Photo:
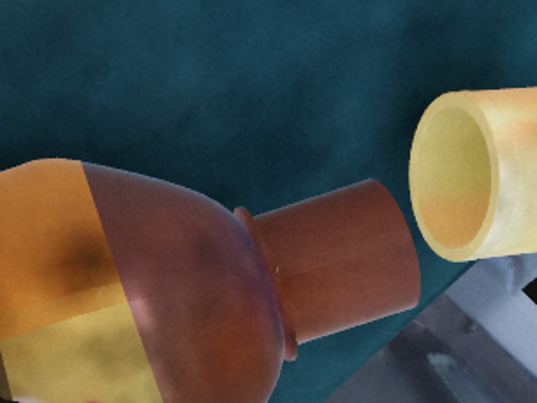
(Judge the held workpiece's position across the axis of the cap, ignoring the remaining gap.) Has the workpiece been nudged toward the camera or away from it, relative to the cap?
Toward it

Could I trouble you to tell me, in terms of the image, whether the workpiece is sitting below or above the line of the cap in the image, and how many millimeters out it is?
Below, 10.9 mm

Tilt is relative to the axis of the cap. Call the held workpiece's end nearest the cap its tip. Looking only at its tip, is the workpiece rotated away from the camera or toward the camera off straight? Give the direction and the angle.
Toward the camera, 8°

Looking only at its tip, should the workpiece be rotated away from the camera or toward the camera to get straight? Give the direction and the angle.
Away from the camera, 8°

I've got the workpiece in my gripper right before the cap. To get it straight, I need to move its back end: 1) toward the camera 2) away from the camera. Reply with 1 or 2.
1

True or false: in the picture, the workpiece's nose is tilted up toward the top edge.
True

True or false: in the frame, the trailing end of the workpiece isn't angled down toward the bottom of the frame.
False

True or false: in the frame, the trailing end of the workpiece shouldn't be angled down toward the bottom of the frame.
True
